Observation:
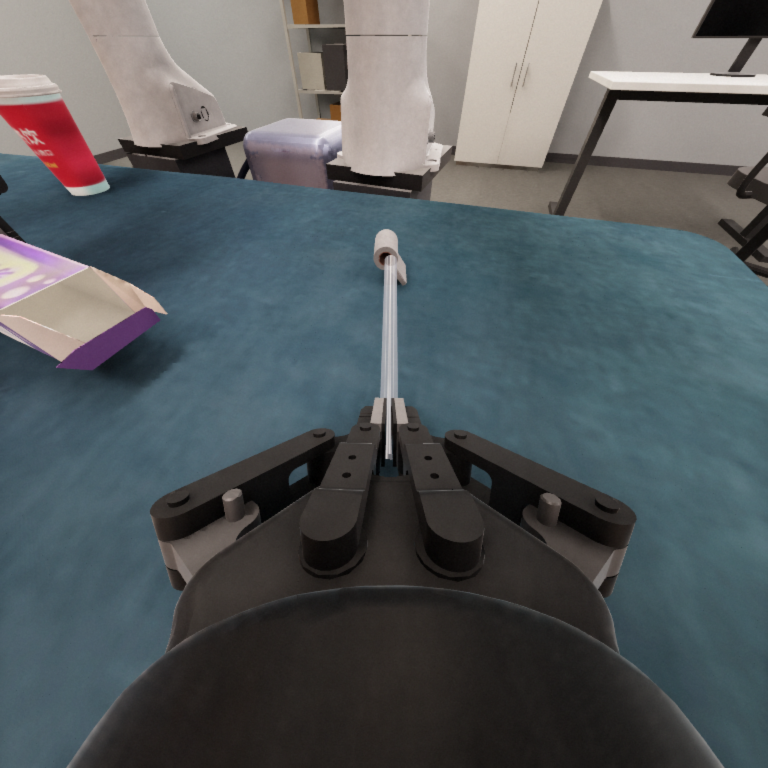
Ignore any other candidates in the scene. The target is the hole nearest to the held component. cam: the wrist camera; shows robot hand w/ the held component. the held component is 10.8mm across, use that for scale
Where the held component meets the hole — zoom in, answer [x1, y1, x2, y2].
[360, 210, 460, 310]
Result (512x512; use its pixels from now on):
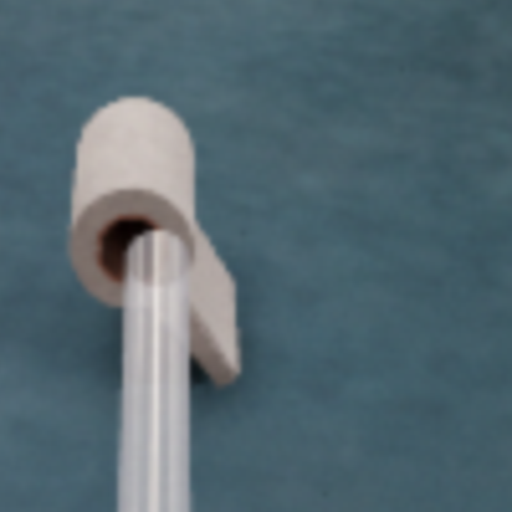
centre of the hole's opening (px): (131, 250)
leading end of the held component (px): (157, 259)
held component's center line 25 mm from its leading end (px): (156, 348)
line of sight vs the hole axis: 27.1°
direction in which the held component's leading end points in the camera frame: [0.02, -0.84, 0.55]
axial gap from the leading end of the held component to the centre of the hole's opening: 2.3 mm
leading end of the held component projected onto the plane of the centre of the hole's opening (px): (157, 252)
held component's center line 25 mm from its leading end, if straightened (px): (156, 335)
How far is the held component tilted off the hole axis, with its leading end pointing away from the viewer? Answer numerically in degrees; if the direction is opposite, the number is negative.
-5.3
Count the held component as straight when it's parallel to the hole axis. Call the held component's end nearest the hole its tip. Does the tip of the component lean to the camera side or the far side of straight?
It leans to the camera side, by 5.3°.
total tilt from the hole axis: 5.3°
